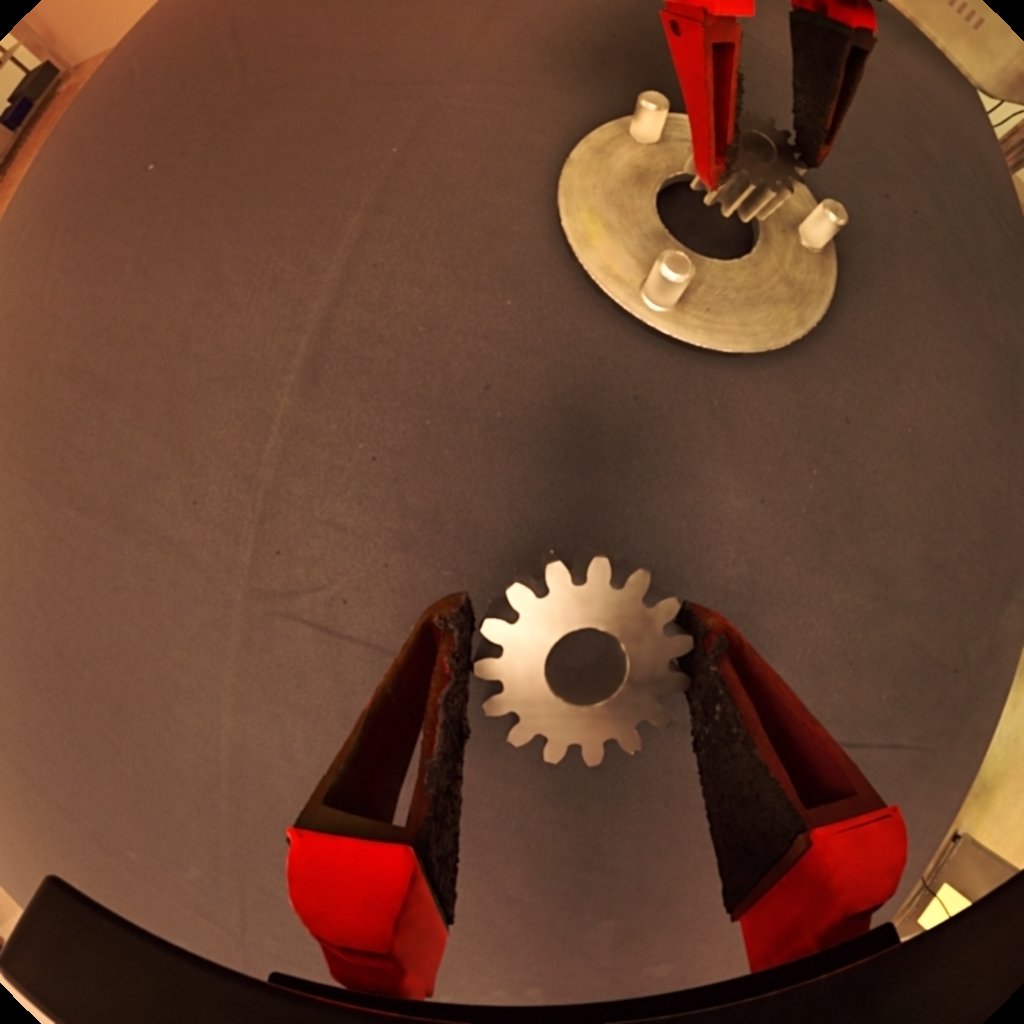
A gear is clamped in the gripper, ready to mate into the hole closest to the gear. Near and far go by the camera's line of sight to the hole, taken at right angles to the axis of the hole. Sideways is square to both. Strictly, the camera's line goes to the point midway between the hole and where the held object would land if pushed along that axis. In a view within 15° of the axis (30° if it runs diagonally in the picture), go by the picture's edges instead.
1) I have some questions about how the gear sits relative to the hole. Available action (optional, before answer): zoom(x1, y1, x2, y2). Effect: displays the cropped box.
zoom(600, 100, 830, 330)
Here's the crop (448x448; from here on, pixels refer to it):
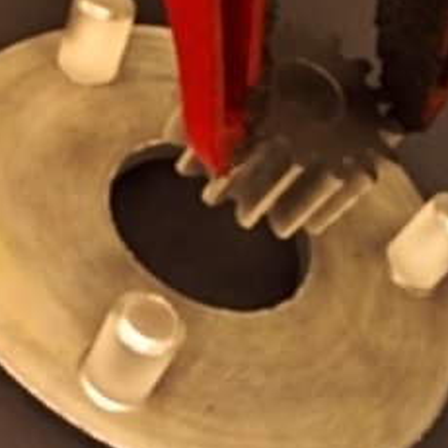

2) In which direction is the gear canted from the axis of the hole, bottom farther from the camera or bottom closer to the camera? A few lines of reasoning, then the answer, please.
Bottom at (257, 152)
20 mm back along its center line: (297, 103)
If it were straight, that would be at (291, 93)
The difference has a component of 4.5 px closer to the camera
At about 2.91 px/mm, that's 4.5 / 2.91 = 1.5 mm
Its upper end leans asin(1.5 / 20) = 4° that way, so its bottom points farther from the camera
Answer: Farther
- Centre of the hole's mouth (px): (213, 220)
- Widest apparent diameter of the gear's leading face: 205 px
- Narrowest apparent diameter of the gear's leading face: 134 px
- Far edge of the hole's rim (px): (249, 160)
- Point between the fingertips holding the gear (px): (305, 118)
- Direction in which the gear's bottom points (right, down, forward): [-0.01, -0.11, 0.99]
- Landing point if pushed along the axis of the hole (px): (215, 222)
